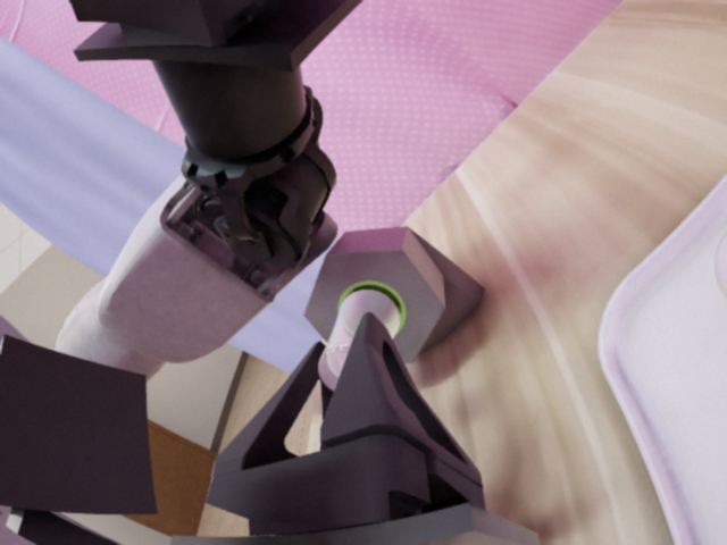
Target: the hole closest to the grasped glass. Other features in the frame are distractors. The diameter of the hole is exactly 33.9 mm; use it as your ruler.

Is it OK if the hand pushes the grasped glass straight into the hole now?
No. Swing the grasped glass's back end 2 degrees right and 3 degrees to the far side, pivoting on its leading end. Then push it straight in.
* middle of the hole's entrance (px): (371, 312)
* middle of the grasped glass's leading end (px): (369, 318)
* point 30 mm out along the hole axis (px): (362, 341)
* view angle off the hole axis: 29 degrees
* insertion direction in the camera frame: [0.17, -0.36, 0.92]
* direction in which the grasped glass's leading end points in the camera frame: [0.19, -0.31, 0.93]
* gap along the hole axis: 7 mm
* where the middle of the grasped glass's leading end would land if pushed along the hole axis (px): (371, 312)
